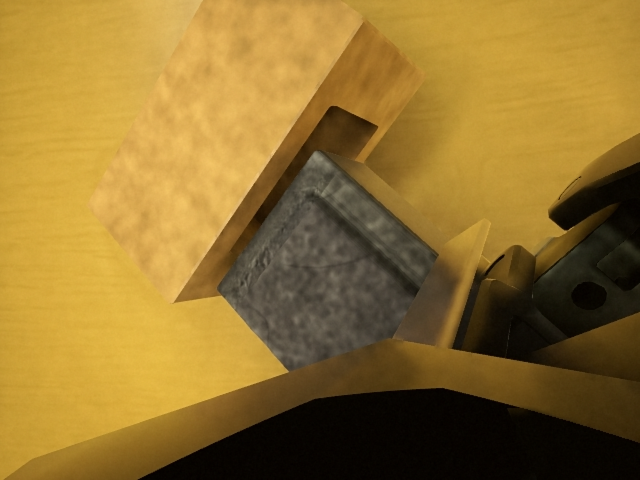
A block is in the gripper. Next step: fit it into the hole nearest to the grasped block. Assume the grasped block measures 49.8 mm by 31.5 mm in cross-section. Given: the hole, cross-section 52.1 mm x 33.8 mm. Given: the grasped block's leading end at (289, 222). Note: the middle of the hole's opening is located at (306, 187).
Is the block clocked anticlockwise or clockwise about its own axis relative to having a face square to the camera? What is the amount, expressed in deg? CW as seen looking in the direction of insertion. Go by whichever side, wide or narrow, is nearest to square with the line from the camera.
Anticlockwise, 19.9°
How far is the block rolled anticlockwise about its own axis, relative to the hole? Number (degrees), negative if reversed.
-0.2
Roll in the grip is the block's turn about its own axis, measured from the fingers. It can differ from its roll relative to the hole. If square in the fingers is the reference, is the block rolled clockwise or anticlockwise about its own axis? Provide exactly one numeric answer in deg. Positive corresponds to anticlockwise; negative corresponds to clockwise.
8.3
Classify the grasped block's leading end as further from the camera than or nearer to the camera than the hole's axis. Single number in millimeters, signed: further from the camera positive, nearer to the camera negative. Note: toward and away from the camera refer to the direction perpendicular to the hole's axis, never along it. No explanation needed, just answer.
-3.0
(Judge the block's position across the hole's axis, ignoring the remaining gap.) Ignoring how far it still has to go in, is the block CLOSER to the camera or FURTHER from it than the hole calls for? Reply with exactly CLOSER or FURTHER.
CLOSER
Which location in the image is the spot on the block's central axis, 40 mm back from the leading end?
(387, 319)
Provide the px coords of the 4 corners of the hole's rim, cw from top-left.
(331, 103), (379, 126), (287, 251), (226, 254)
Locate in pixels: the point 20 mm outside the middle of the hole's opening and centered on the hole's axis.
(352, 230)
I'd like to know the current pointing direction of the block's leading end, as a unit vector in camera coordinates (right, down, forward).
[-0.67, -0.66, 0.34]
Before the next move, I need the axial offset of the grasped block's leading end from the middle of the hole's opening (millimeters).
5.3 mm
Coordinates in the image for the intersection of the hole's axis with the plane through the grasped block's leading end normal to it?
(318, 198)
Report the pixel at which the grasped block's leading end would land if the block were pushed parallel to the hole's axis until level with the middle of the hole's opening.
(278, 211)
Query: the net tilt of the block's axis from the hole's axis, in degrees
0.6°
